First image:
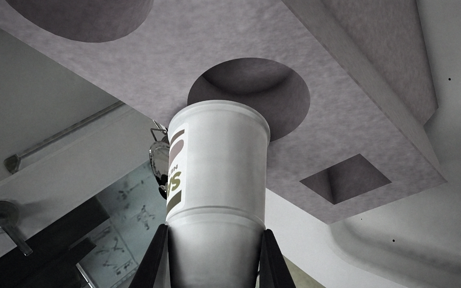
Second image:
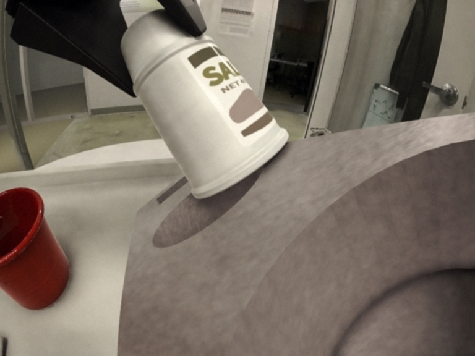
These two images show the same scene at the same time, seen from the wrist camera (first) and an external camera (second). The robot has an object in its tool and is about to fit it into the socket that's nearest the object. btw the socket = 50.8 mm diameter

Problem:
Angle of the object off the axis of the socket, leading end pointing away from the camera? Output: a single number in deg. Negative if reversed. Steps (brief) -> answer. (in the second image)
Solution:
If it were straight, the object would be seen about 77° from end-on
It's seen about 78° from end-on
Its tail end leans 78 - 77 = 1° farther from the camera, so its leading end points closer to the camera
So: -1

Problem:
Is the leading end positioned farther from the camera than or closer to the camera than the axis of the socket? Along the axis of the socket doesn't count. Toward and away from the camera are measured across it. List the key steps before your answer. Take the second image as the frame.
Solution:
The second image: leading end at (240, 163), socket at (204, 198)
The first image: leading end at (219, 134), socket at (248, 107)
Let g be the gap along the axis, d the offset away from the second image's camera, and s the offset to the right in the second image
s ≈ 19.2 mm
In the second image it looks 2.3 mm out along the axis: 0.97 g + 0.25 d - 0.03 s = 2.3
In the first image it looks 11.8 mm out along the axis: 0.71 g + 0.63 d + 0.3 s = 11.8
Solving: g = 0.7 mm, d = 8.8 mm
So: farther

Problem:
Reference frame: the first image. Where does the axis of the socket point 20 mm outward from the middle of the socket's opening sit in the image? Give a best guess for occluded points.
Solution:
(250, 144)

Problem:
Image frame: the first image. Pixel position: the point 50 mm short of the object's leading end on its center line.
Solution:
(216, 240)

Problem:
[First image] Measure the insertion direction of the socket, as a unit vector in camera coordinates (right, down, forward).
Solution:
[0.00, -0.78, 0.63]

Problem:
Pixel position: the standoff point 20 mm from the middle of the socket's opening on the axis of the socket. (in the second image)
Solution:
(171, 155)

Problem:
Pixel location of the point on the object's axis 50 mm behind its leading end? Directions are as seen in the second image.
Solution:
(171, 64)

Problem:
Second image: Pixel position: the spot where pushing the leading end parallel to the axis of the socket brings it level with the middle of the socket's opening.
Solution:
(241, 165)

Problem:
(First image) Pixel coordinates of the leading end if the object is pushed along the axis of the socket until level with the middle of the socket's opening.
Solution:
(219, 133)

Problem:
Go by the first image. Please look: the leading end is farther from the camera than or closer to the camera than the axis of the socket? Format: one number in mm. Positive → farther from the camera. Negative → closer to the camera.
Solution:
16.8

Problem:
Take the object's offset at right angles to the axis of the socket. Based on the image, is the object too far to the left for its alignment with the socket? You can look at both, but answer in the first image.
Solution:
Yes

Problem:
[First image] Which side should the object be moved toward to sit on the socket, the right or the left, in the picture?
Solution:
right
